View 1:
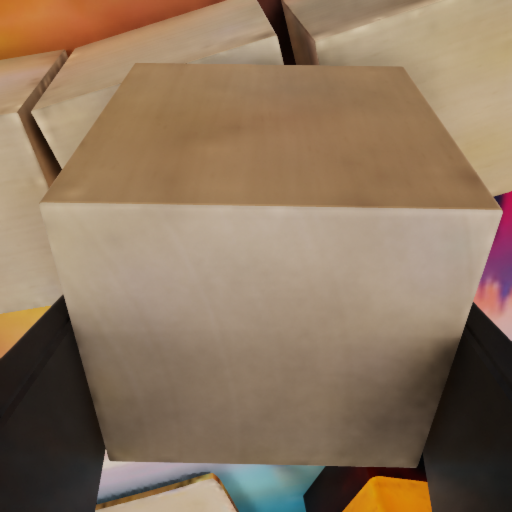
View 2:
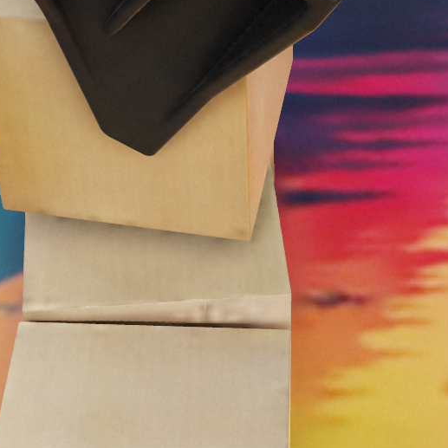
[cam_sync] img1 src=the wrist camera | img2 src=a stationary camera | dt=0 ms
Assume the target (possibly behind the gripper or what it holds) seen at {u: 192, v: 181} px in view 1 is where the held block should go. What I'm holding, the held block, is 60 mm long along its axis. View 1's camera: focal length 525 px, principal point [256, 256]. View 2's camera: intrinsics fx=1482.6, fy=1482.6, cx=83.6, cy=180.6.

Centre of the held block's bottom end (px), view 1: [266, 180]
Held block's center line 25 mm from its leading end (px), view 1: [266, 237]
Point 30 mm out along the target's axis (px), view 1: [193, 246]
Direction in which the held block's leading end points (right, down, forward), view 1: [0.02, -0.59, 0.81]
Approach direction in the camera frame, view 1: [-0.10, -0.58, 0.81]
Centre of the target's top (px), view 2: [150, 209]
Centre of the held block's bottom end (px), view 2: [152, 132]
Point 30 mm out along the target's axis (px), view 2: [142, 105]
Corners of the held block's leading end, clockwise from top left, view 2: [68, 37], [293, 60], [250, 242], [2, 210]
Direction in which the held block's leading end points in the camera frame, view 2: [0.10, 0.67, 0.73]
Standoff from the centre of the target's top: 7.3 mm
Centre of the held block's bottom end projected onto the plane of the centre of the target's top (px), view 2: [154, 156]
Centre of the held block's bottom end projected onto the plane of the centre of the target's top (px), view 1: [263, 167]
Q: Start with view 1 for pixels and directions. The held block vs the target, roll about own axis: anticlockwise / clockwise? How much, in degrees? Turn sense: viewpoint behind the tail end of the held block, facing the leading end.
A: 16° clockwise
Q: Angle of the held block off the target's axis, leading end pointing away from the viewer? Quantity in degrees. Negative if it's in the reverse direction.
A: 0
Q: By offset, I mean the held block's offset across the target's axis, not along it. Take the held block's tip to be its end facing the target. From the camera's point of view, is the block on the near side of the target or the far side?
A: The near side.
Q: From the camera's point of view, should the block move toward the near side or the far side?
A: Toward the far side.
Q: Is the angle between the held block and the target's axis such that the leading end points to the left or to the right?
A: Right
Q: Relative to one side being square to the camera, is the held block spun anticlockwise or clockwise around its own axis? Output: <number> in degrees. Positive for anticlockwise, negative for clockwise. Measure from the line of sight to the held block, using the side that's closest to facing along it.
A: -1
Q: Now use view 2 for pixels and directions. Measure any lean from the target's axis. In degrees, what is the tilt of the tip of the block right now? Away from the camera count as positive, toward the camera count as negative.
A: +7°
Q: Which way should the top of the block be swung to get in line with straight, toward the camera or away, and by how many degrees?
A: Away from the camera, 7°
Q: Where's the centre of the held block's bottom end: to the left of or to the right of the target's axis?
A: Right
